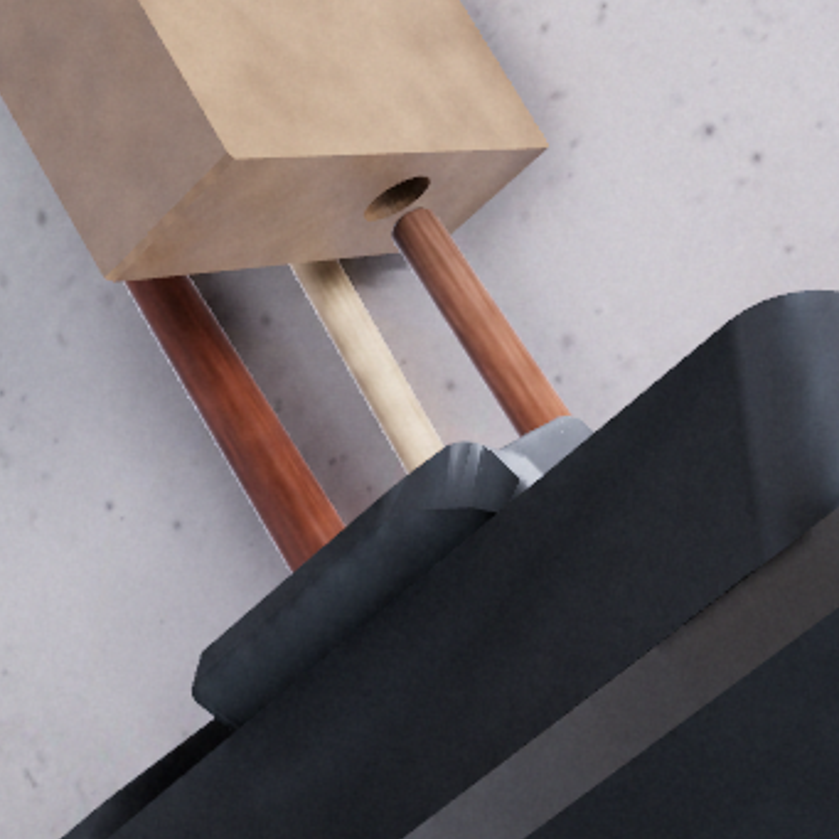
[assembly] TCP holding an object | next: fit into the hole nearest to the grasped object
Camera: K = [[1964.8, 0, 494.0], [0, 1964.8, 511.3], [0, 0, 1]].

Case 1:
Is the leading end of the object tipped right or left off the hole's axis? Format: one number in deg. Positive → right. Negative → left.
-2

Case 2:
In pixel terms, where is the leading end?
(409, 219)

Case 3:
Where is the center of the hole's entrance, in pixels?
(396, 198)

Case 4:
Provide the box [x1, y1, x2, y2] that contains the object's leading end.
[387, 202, 430, 235]

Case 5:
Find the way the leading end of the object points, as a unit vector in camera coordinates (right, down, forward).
[-0.52, -0.81, 0.26]

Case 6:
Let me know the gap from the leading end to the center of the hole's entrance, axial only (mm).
2 mm

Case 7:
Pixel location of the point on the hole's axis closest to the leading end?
(409, 219)
